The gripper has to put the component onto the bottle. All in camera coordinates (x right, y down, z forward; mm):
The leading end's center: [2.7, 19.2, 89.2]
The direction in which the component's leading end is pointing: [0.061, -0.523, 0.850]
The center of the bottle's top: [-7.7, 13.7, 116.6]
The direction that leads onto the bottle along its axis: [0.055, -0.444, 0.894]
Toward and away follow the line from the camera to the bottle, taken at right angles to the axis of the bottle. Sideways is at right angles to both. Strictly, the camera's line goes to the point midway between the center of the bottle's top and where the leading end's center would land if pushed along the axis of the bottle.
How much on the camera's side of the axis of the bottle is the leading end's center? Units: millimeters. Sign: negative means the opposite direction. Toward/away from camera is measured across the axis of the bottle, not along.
8.6

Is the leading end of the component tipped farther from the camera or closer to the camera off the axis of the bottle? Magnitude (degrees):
5 deg closer

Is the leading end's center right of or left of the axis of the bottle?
Right
